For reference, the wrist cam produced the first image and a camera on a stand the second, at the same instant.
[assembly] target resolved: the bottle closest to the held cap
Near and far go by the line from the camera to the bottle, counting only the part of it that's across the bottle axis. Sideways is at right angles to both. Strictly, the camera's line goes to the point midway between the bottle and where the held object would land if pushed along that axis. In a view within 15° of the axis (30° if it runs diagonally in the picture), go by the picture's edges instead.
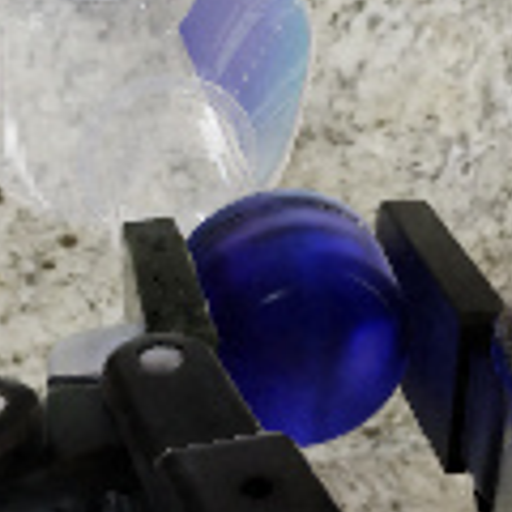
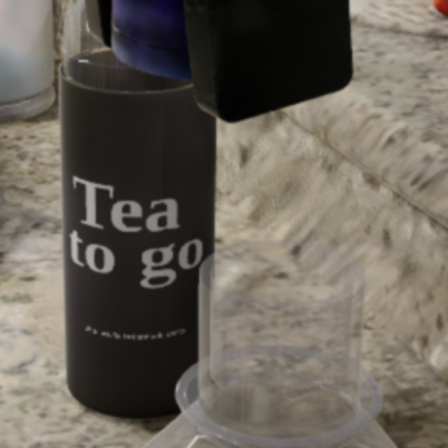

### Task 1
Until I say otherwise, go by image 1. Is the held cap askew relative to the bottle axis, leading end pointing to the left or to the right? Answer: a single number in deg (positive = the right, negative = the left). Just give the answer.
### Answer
+0.4

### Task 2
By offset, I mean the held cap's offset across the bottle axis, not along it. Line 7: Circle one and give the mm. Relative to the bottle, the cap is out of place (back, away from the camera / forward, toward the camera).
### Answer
Forward, toward the camera, 5.2 mm

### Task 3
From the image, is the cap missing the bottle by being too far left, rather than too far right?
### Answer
No
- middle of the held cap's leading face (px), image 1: (275, 285)
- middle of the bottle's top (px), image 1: (184, 216)
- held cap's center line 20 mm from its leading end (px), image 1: (307, 370)
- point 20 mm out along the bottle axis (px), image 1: (204, 282)
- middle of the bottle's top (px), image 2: (282, 272)
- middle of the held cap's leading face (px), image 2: (217, 48)
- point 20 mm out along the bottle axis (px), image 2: (286, 148)
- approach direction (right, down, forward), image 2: [0.01, 0.90, 0.44]
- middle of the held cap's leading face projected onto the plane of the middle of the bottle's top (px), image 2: (213, 263)
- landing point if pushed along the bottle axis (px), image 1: (230, 170)
